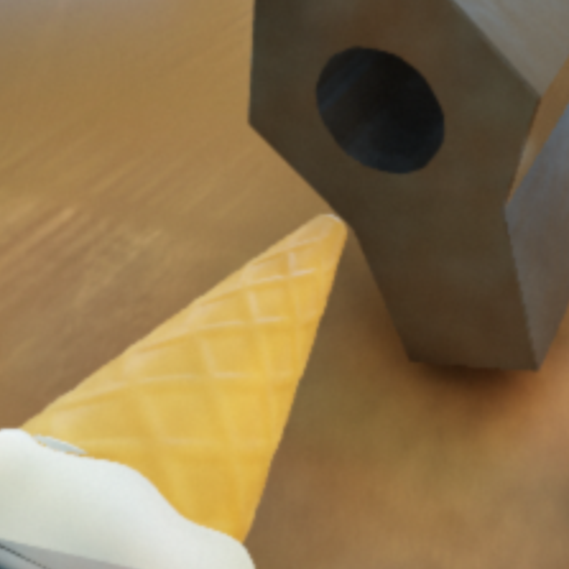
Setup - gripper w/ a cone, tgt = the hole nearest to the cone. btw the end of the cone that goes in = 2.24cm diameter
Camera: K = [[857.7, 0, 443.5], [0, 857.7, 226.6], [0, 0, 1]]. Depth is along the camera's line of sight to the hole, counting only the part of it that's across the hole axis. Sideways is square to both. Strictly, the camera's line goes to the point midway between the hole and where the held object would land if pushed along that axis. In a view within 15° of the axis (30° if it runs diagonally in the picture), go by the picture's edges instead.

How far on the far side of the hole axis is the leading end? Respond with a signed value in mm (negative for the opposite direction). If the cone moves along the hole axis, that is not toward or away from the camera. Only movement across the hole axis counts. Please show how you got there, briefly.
Leading end at (334, 222), hole at (378, 113)
Gap along the axis ≈ 18.6 mm
Pushed straight in, it lands at (387, 159)
Its miss has a component of 29.0 px away from the camera
Scale that way ≈ 4.51 px/mm
Offset = 29.0 / 4.51 = 6.4 mm
So: +6.4

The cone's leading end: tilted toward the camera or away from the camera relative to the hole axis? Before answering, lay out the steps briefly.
If it were straight, the cone would be seen about 48° from end-on
It's seen about 50° from end-on
Its tail end leans 50 - 48 = 2° away from the camera, so its leading end points toward the camera
So: toward

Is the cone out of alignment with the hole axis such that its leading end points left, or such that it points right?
left

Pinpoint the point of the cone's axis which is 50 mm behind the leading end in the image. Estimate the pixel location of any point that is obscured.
(131, 496)

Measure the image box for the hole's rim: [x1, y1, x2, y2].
[316, 47, 444, 174]

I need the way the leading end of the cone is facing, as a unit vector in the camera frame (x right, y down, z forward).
[0.37, -0.62, 0.69]

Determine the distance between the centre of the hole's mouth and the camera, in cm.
14.1 cm

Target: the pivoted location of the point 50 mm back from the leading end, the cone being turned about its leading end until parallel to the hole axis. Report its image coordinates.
(119, 478)

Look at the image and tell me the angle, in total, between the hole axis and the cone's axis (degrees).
4°
